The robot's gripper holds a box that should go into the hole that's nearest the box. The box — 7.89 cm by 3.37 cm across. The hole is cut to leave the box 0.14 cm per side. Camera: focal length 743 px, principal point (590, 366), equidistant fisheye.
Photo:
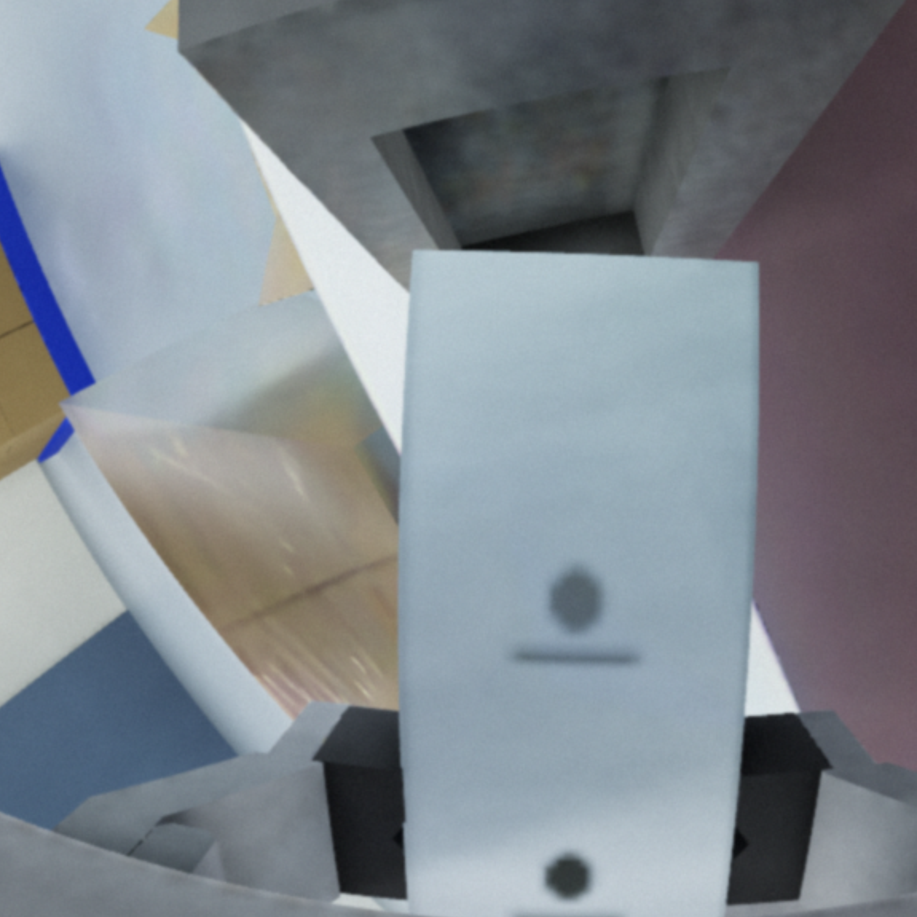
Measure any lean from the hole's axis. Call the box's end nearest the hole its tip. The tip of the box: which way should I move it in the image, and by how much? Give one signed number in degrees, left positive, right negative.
14°
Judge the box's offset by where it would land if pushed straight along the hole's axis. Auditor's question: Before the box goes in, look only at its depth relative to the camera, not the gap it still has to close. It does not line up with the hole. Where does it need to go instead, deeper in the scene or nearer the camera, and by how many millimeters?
Nearer the camera, 2 mm
